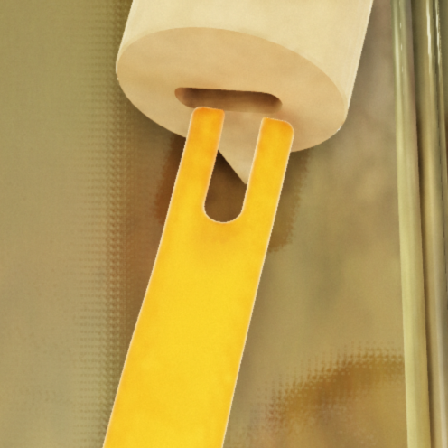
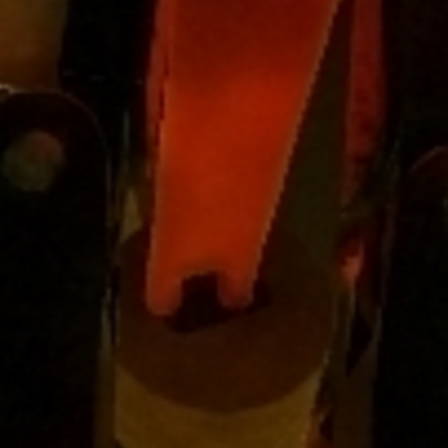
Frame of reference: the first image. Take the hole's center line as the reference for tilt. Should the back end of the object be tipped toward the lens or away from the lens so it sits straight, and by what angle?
Away from the lens, 9°
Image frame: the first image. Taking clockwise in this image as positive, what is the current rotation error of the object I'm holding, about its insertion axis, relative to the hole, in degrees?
+14°
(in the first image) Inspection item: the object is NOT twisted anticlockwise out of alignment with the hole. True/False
True
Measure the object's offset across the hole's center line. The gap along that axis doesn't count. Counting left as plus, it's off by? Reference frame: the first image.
-4.1 mm
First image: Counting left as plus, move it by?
4.1 mm
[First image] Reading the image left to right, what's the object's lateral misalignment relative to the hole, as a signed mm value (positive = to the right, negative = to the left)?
+4.1 mm
